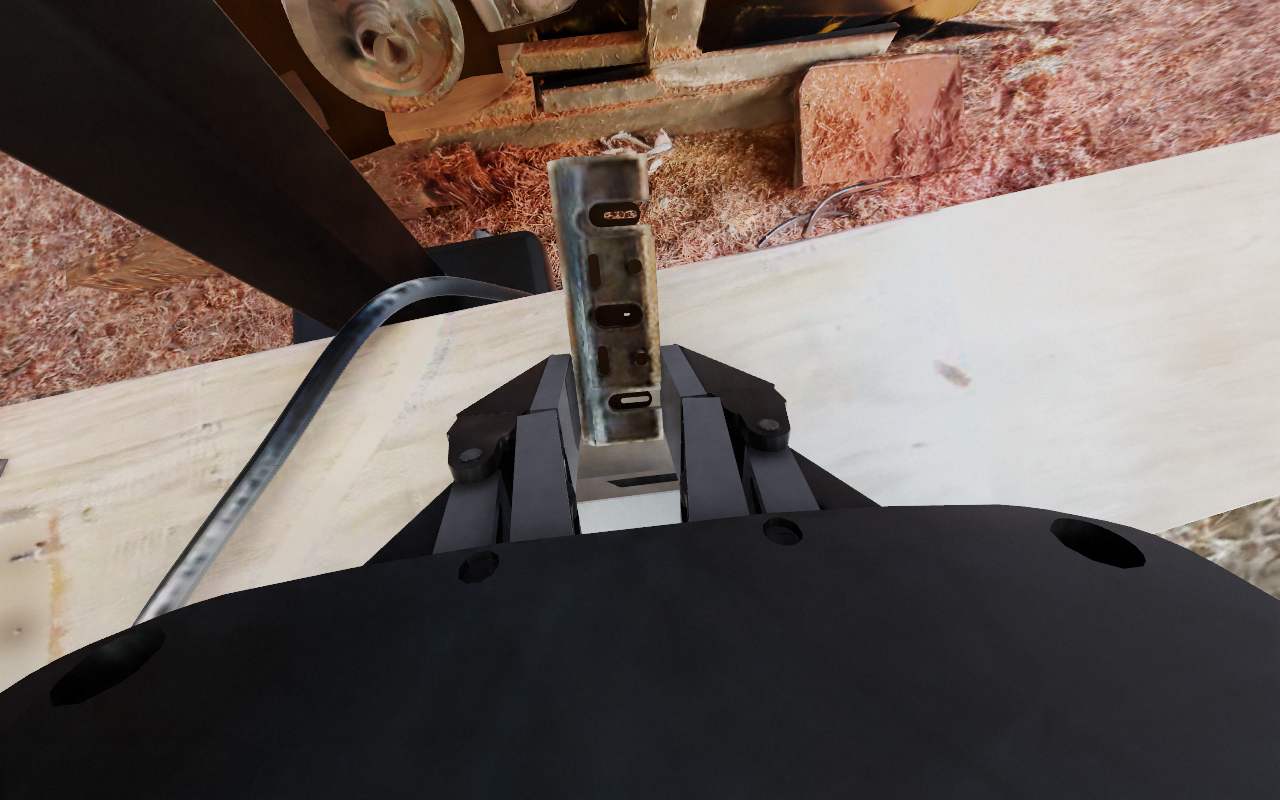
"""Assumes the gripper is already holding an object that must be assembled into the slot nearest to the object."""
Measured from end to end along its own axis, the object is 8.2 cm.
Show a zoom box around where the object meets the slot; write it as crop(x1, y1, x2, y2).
crop(360, 50, 830, 520)
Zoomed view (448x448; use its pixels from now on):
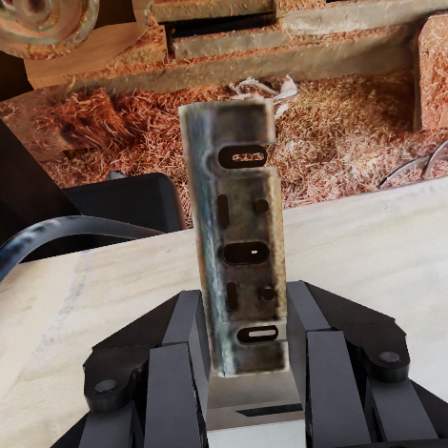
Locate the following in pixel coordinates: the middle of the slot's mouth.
(274, 409)
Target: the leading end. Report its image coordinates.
(251, 373)
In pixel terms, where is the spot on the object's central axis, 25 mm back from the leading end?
(244, 303)
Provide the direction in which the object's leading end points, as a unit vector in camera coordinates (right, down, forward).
[0.07, 0.95, 0.31]
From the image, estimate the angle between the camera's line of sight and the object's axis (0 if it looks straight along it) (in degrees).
66
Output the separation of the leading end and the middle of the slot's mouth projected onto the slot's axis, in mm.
16.6
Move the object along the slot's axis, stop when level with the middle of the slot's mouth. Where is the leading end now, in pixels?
(255, 415)
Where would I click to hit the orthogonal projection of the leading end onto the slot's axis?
(271, 368)
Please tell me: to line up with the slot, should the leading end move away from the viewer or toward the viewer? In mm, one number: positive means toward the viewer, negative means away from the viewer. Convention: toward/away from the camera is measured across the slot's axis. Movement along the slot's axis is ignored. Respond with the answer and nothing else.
-2.2
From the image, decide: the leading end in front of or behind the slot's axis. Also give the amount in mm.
2.2 mm in front
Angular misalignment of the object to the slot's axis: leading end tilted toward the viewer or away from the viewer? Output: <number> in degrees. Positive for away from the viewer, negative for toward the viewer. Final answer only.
-1
